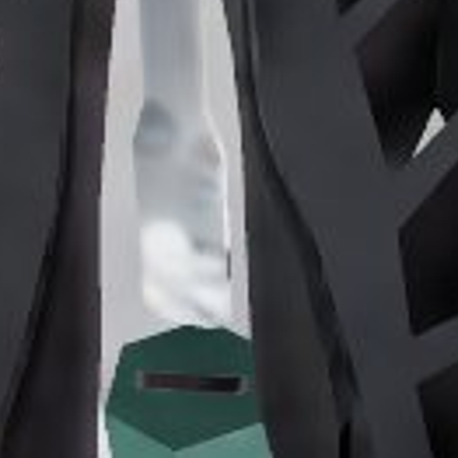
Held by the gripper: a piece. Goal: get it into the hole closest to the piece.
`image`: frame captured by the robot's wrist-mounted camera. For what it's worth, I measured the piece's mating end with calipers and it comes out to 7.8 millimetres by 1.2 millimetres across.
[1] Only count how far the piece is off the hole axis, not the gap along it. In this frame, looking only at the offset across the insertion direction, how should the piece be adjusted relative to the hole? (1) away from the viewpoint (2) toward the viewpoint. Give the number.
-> 2

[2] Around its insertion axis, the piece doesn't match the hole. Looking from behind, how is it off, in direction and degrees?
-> Clockwise by 10°

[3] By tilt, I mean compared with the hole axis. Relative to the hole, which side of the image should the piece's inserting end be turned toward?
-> Right

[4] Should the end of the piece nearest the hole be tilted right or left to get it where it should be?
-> right

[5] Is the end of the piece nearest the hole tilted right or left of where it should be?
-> left
